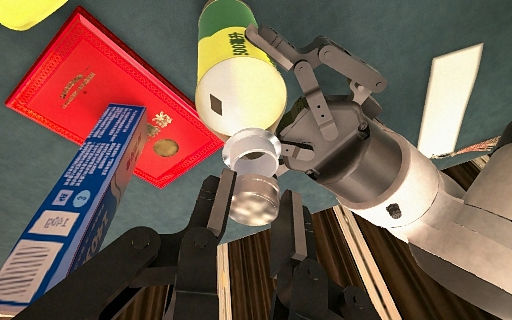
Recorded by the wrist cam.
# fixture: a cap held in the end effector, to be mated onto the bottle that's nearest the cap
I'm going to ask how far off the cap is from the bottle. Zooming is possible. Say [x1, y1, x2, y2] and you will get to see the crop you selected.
[200, 140, 300, 240]
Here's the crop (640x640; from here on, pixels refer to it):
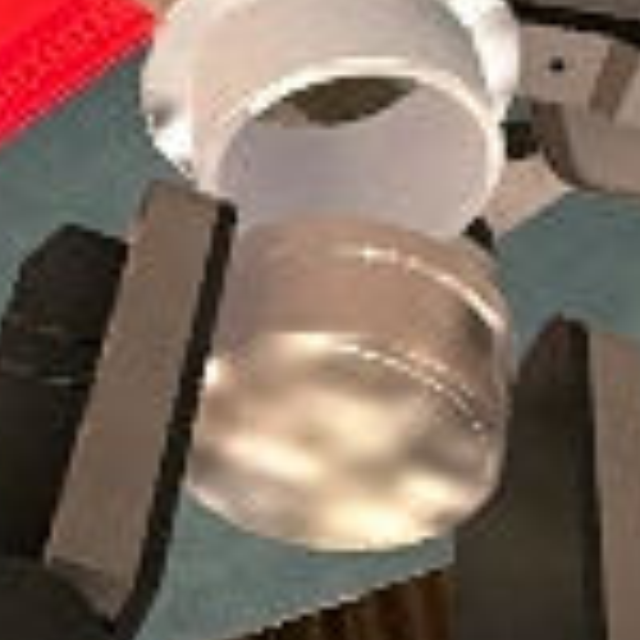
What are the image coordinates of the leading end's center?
[344, 334]
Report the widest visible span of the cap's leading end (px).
339
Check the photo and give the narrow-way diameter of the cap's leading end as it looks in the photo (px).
224
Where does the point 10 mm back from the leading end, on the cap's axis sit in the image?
[332, 430]
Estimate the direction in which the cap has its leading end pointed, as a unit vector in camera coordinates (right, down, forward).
[0.09, -0.67, 0.74]
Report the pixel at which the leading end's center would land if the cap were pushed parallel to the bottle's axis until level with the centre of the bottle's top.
[336, 284]
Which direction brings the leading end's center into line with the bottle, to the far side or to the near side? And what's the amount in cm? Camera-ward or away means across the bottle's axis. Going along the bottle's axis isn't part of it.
1.3 cm to the near side
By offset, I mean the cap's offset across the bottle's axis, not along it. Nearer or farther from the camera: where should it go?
nearer
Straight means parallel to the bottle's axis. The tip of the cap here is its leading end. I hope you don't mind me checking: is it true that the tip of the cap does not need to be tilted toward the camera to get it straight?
No
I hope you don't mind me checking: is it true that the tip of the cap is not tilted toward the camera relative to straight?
Yes
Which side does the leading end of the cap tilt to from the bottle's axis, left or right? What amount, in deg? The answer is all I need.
12.6° right
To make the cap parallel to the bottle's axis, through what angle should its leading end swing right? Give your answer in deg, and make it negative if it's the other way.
-12.6
